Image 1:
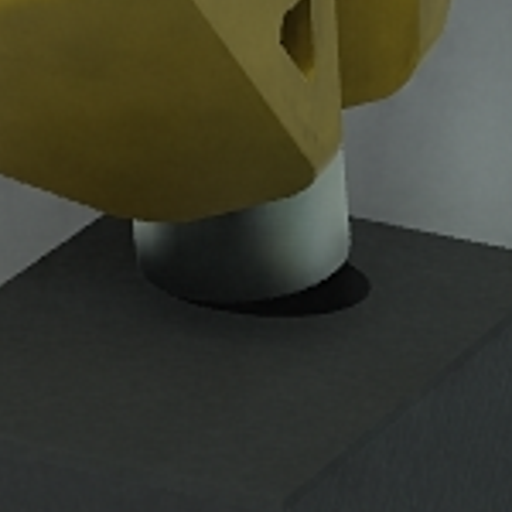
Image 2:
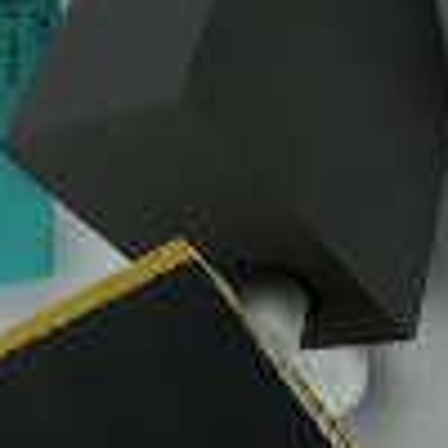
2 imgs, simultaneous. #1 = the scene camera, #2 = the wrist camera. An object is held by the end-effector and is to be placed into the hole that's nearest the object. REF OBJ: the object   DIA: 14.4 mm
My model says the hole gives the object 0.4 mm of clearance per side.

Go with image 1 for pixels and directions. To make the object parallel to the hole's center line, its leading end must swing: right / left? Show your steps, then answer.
Leading end at (244, 261)
10 mm back along its center line: (232, 125)
If it were straight, that would be at (255, 120)
The difference has a component of 23.3 px left
At about 14.96 px/mm, that's 23.3 / 14.96 = 1.6 mm
Its back end leans asin(1.6 / 10) = 9° that way, so its leading end points right
Answer: Left
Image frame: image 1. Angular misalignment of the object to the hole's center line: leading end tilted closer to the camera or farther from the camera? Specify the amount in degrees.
5° farther
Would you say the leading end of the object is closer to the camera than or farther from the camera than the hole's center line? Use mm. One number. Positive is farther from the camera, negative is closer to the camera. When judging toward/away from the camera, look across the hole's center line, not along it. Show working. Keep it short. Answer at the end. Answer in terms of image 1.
Image 1: leading end at (244, 261), hole at (259, 278)
Image 2: leading end at (257, 294), hole at (271, 293)
Let g be the gap along the axis, d the offset away from image 1's camera, and s the offset to the right in image 1
s ≈ -1.1 mm
In image 1 it looks 1.0 mm out along the axis: 0.94 g + 0.33 d = 1.0
In image 2 it looks -1.8 mm across the axis (right is positive): 0.88 d - 0.47 s = -1.8
Solving: g = 2.0 mm, d = -2.6 mm
Answer: -2.6
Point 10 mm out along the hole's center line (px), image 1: (270, 138)
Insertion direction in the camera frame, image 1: [-0.07, 0.96, 0.26]
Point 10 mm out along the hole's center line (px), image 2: (253, 355)
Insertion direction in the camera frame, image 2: [0.28, -0.86, 0.44]
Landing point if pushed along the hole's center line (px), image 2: (260, 282)
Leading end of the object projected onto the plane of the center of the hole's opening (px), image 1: (242, 290)
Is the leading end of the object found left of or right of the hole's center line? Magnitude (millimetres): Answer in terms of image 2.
1.8 mm left
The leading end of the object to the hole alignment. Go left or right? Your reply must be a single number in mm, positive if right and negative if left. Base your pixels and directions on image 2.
+1.8
